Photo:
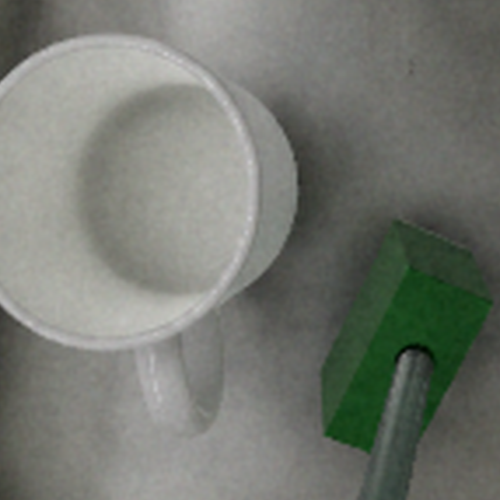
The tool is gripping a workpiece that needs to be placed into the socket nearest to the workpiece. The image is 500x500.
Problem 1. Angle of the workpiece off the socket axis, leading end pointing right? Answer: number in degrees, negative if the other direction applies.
10
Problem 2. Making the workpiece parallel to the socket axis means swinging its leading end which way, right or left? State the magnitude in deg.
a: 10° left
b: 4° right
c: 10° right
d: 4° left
a
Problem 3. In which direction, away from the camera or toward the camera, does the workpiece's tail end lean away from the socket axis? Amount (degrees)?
toward, 5°
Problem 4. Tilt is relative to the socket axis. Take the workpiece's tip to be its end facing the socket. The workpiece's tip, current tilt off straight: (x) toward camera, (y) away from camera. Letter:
y
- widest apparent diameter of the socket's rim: 41 px
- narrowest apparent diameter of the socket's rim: 37 px
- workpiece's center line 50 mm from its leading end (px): (394, 448)
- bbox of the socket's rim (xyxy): [394, 343, 435, 381]
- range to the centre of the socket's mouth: 30.2 cm
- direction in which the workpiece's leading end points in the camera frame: [0.17, -0.44, 0.88]
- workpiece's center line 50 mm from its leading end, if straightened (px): (435, 458)
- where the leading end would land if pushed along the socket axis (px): (413, 363)
